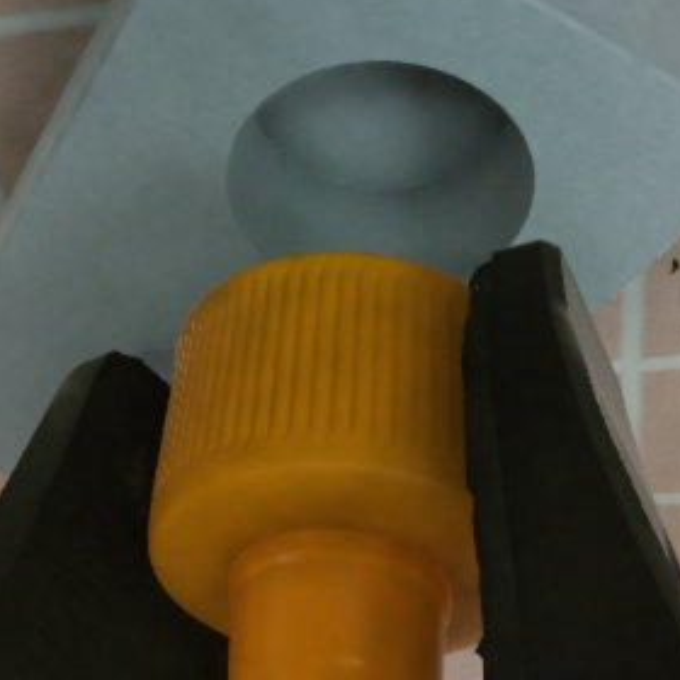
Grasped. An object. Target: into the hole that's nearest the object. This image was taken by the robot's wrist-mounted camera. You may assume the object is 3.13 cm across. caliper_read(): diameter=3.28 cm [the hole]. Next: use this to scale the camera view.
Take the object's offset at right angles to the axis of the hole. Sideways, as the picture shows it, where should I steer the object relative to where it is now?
Further right
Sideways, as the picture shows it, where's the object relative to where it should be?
Too far left
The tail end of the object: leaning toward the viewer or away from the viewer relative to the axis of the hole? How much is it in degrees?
away, 1.8°
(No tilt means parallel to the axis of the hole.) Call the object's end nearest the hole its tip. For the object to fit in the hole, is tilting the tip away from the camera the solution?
Yes
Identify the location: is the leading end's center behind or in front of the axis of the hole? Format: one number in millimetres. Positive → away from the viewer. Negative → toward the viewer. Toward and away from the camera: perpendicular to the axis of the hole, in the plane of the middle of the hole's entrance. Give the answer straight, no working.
+0.3
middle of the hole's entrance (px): (378, 190)
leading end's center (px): (350, 372)
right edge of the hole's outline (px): (534, 195)
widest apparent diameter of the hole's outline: 308 px
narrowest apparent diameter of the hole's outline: 237 px
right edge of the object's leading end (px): (528, 383)
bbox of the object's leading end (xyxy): [176, 247, 529, 473]
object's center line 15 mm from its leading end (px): (340, 523)
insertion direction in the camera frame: [0.07, -0.64, 0.76]
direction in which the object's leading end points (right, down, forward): [0.09, -0.67, 0.74]
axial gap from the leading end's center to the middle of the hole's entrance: 24.9 mm
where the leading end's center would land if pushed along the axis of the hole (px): (358, 192)
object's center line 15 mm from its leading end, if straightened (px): (344, 520)
